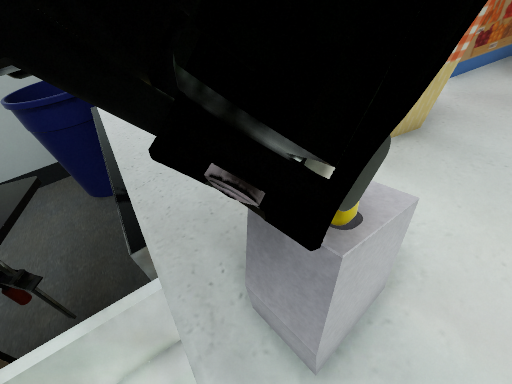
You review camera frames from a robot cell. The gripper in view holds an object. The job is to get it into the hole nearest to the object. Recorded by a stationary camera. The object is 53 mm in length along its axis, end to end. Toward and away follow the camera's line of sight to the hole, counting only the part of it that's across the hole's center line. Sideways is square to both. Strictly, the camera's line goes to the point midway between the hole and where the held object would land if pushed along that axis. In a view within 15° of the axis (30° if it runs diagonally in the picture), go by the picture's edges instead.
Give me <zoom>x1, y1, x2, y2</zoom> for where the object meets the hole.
<zoom>280, 140, 400, 260</zoom>
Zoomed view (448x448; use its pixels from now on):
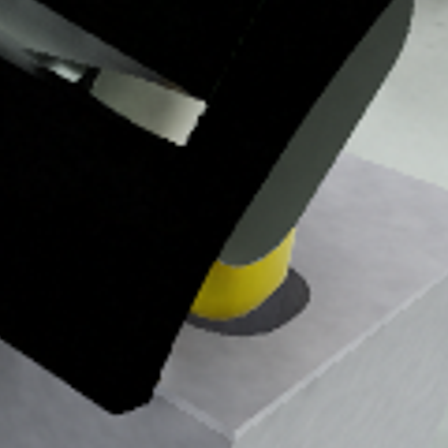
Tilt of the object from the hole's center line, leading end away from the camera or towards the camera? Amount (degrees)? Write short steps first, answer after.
Leading end at (204, 282)
10 mm back along its center line: (218, 187)
If it were straight, that would be at (226, 181)
The difference has a component of 6.4 px towards the camera
At about 4.99 px/mm, that's 6.4 / 4.99 = 1.3 mm
Its tail end leans asin(1.3 / 10) = 7° that way, so its leading end points away from the camera
Final answer: Away, 7°
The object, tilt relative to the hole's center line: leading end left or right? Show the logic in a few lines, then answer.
Leading end at (204, 282)
10 mm back along its center line: (218, 187)
If it were straight, that would be at (226, 181)
The difference has a component of 7.1 px left
At about 12.65 px/mm, that's 7.1 / 12.65 = 0.6 mm
Its tail end leans asin(0.6 / 10) = 3° that way, so its leading end points right
Final answer: Right
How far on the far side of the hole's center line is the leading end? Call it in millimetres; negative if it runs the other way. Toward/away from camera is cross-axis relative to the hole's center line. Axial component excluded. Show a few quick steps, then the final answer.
Leading end at (204, 282), hole at (211, 276)
Gap along the axis ≈ 0.4 mm
Pushed straight in, it lands at (203, 286)
Its miss has a component of 11.5 px towards the camera
Scale that way ≈ 5.61 px/mm
Offset = 11.5 / 5.61 = 2.0 mm
Final answer: -2.0
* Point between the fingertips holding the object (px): (205, 102)
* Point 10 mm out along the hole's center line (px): (234, 177)
